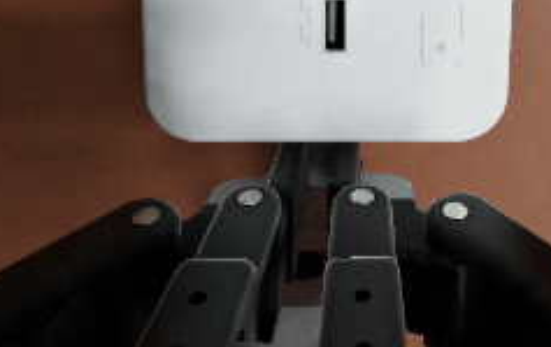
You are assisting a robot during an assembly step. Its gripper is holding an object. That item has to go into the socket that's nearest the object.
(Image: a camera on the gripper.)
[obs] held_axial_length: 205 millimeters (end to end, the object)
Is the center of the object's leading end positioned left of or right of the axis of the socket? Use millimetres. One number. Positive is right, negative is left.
4.5

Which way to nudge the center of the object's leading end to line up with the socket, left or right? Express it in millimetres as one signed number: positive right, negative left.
-4.5

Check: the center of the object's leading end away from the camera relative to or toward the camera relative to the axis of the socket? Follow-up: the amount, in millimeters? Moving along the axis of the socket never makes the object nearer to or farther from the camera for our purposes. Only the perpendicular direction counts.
Away, 4.5 mm

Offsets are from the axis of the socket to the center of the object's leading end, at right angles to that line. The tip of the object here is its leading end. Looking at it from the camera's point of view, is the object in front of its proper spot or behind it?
behind
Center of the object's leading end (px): [322, 177]
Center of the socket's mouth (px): [304, 264]
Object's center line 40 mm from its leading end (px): [323, 35]

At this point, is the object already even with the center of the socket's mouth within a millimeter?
No
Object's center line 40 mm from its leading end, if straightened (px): [326, 35]
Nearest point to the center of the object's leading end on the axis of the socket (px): [305, 189]
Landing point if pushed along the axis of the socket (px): [321, 250]
